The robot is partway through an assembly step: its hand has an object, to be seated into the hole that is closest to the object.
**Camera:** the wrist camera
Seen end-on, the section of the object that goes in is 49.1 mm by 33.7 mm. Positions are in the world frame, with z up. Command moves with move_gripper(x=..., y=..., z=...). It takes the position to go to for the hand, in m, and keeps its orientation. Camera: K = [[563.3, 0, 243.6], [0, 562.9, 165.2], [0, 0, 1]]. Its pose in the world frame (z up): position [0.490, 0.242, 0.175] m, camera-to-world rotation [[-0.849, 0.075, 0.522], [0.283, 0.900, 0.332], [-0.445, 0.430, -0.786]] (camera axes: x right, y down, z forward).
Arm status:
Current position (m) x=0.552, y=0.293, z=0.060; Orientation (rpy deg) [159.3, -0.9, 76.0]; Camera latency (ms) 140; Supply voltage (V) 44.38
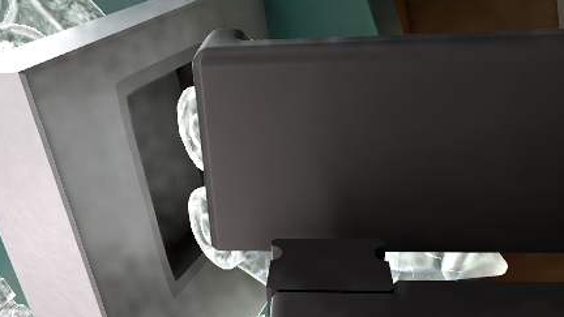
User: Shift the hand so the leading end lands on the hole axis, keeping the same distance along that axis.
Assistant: move_gripper(x=0.552, y=0.294, z=0.068)
